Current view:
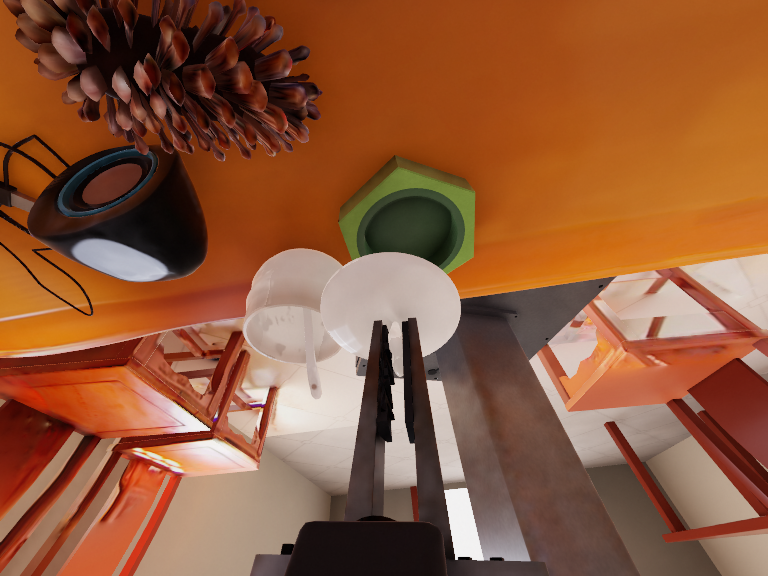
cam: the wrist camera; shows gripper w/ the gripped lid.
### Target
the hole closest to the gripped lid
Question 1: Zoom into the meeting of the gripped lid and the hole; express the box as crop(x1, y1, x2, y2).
crop(170, 90, 480, 400)
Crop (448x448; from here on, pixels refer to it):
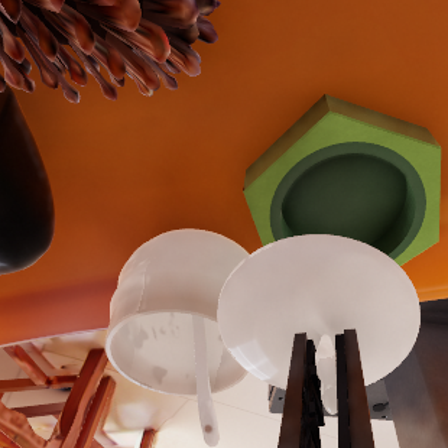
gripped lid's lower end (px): (317, 322)
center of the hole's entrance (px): (347, 218)
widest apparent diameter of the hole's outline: 137 px
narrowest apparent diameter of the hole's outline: 114 px
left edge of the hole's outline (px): (281, 231)
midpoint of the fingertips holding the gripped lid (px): (328, 352)
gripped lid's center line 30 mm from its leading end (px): (316, 383)
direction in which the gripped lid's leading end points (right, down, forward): [0.03, -0.57, 0.82]
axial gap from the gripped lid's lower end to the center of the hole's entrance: 85.9 mm
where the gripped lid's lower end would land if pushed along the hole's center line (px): (305, 204)
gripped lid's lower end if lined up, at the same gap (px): (376, 336)
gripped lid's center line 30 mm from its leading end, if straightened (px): (325, 391)

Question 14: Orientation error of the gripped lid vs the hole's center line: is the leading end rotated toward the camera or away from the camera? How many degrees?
away, 9°

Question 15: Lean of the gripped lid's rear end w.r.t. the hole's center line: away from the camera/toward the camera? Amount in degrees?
toward, 9°

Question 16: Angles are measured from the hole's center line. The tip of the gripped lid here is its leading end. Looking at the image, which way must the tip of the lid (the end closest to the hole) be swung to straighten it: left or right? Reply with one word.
left

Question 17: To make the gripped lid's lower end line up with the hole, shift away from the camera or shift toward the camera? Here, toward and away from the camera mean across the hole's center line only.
away
